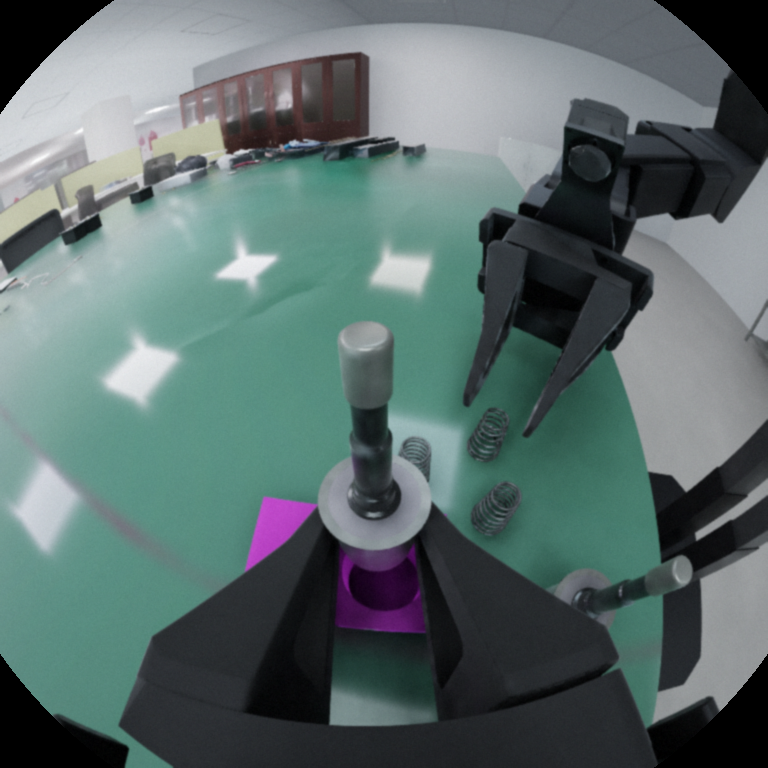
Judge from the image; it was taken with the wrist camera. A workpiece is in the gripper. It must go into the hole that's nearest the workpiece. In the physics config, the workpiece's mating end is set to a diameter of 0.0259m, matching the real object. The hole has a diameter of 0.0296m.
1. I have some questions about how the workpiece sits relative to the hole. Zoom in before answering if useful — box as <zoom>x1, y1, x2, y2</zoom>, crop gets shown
<zoom>170, 280, 540, 650</zoom>
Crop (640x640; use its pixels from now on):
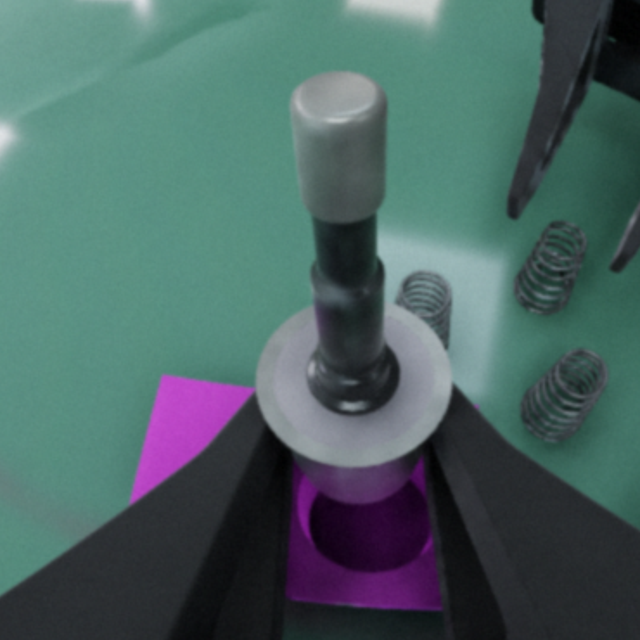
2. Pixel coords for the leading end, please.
(358, 448)
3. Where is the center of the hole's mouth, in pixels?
(372, 501)
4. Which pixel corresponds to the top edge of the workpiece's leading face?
(358, 396)
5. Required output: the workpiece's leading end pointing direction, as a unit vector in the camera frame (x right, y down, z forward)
[0.01, 0.75, 0.67]
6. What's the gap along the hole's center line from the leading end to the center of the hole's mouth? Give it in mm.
Hard to tell from nearly end-on: roughly 0 to 9 mm. A side view would help.
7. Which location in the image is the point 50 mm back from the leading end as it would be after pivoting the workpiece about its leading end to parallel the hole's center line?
(357, 339)
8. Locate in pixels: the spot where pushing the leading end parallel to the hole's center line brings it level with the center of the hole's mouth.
(358, 451)
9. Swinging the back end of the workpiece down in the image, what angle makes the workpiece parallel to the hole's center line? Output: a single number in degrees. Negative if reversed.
5
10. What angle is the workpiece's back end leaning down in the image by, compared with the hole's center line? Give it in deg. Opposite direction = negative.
-5
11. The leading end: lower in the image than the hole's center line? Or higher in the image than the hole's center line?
Higher
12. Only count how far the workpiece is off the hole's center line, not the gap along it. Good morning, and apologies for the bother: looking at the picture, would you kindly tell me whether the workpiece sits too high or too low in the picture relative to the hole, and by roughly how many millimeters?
Too high, by 11 mm
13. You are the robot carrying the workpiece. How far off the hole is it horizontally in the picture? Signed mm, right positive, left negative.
-3 mm
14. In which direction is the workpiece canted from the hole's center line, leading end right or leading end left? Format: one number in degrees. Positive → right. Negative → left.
1
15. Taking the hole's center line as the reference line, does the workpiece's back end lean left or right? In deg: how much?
Left, 1°
